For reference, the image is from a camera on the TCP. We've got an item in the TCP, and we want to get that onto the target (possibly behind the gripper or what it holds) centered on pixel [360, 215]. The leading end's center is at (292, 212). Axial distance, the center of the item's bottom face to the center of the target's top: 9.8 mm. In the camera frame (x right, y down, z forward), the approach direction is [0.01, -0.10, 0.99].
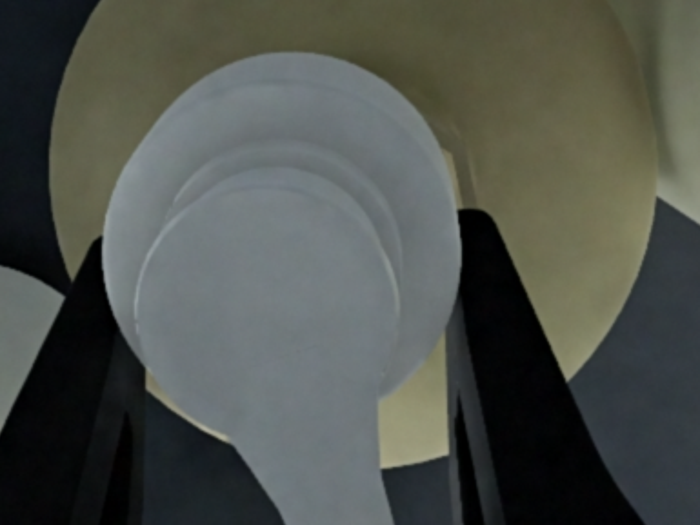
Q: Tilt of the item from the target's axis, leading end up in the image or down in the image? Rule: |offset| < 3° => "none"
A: none
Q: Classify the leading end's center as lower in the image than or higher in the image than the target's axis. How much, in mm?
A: Higher, 1.7 mm
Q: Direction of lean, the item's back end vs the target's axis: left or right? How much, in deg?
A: Left, 2°
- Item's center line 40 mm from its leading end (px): (265, 318)
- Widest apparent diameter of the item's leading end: 323 px
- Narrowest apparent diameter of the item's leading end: 315 px
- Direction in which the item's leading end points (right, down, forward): [0.04, -0.14, 0.99]
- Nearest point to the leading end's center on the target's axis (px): (363, 231)
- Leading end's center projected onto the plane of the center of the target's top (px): (293, 198)
